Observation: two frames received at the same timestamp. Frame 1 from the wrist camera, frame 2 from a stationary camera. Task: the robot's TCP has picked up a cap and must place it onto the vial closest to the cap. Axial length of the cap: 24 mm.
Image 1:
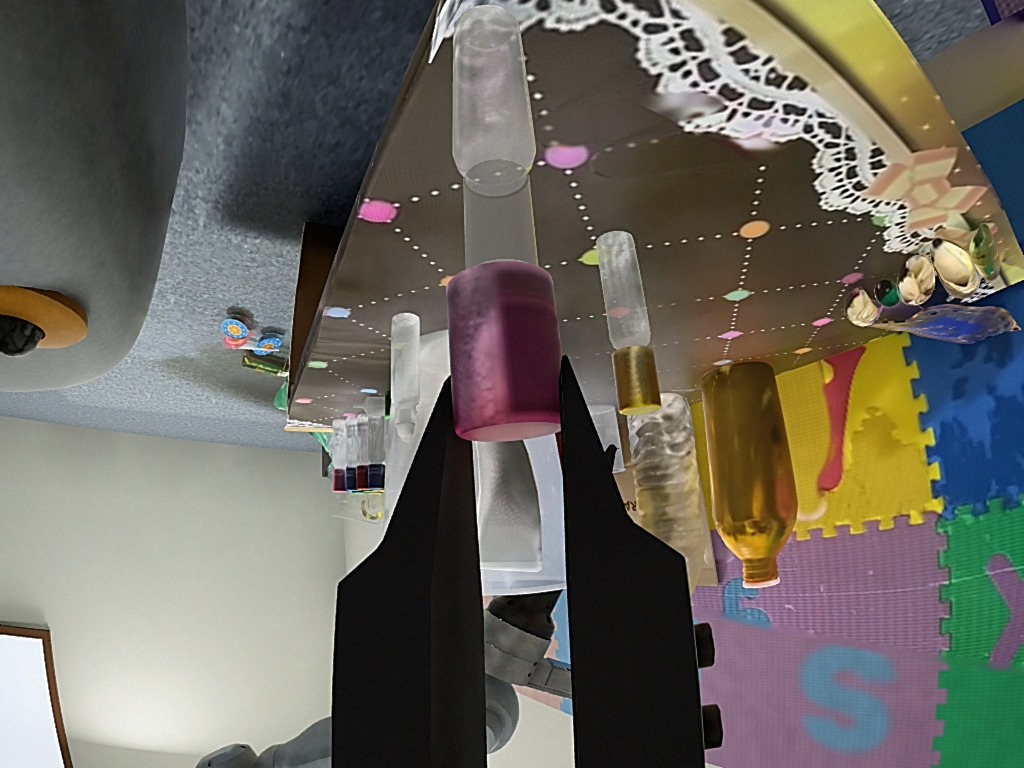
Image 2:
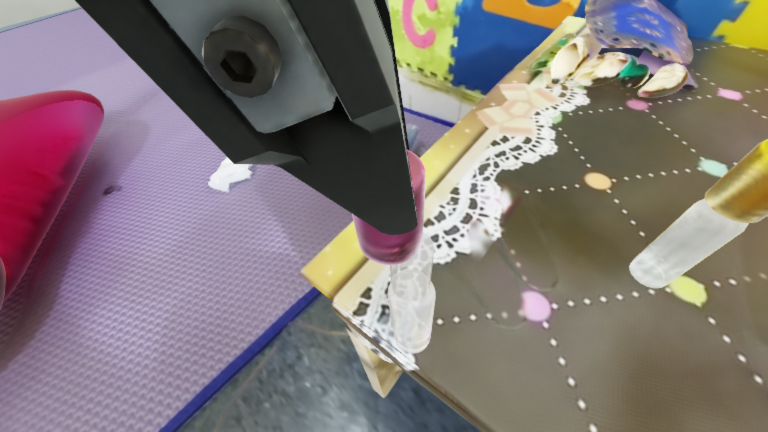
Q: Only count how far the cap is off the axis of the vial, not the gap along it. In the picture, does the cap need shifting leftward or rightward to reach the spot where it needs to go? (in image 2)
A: It needs shifting rightward.

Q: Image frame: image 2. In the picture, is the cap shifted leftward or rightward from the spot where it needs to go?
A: It's shifted leftward.

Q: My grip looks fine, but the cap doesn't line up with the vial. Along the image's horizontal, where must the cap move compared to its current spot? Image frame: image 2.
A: To the right of it.

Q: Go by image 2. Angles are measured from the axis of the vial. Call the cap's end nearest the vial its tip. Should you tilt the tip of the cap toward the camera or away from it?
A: away

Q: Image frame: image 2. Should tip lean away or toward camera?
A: away
